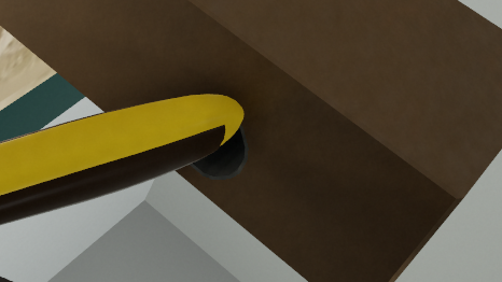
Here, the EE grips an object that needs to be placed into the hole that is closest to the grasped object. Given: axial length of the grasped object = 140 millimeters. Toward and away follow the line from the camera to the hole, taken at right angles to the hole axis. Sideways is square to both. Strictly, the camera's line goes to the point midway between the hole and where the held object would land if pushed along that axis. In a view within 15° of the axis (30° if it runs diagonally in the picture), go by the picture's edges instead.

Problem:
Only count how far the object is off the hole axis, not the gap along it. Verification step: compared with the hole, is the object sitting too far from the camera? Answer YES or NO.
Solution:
NO
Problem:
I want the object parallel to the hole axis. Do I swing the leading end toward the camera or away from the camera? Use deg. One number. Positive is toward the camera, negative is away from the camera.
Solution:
-5
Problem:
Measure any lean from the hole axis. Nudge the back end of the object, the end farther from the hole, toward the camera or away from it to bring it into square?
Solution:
Toward the camera
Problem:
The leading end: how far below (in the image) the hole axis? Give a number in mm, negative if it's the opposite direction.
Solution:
-0.5
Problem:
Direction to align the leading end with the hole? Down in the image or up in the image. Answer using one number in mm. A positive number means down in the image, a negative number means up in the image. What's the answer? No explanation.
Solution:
0.5
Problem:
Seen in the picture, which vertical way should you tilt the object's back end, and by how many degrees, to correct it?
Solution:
Down, 18°
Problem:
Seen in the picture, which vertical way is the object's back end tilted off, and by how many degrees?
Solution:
Up, 18°
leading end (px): (236,115)
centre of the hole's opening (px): (211,140)
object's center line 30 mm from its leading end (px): (62,165)
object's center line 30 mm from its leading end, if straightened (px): (108,220)
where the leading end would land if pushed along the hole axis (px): (244,108)
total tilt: 18°
